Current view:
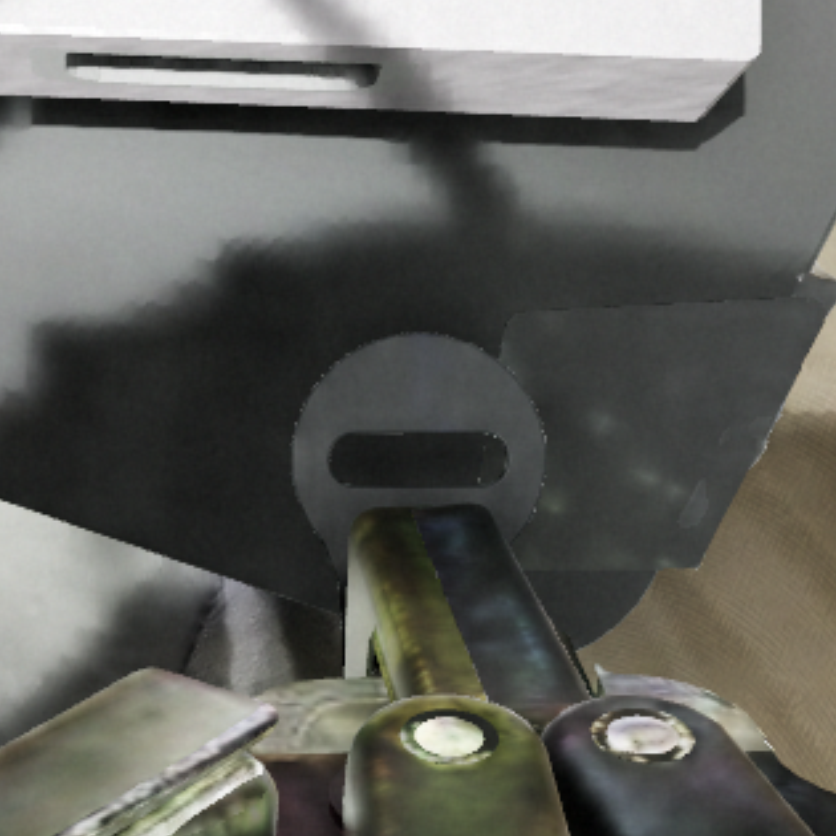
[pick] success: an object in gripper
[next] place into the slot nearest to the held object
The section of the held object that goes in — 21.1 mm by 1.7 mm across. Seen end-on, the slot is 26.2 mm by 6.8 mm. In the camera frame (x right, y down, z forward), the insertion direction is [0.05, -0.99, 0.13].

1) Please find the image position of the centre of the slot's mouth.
[221, 72]

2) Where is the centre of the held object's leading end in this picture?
[417, 332]

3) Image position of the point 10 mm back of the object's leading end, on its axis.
[417, 451]

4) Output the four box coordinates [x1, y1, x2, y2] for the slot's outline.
[64, 53, 379, 89]

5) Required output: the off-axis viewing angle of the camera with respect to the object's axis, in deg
85°

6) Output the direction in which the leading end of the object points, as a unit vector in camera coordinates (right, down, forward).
[0.00, -1.00, 0.00]

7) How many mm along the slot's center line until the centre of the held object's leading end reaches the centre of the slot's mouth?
20.8 mm

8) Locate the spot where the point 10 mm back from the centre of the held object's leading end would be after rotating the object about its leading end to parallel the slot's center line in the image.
[414, 449]

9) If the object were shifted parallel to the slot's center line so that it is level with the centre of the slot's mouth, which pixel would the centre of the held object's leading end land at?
[423, 93]

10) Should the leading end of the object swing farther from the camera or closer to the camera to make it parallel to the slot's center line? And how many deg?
Farther, 8°

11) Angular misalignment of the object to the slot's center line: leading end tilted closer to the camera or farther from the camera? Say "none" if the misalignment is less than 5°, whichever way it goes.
Closer

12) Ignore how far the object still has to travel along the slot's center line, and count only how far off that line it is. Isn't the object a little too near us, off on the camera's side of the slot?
No

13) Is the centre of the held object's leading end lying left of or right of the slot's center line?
Right

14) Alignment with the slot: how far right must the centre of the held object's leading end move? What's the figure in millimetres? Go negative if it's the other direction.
-17.1

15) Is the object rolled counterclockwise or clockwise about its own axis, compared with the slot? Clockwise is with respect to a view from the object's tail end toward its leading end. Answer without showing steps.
Counterclockwise

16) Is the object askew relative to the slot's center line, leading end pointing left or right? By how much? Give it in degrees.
Left, 2°

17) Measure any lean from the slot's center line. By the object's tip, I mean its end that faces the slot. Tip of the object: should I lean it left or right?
Right.
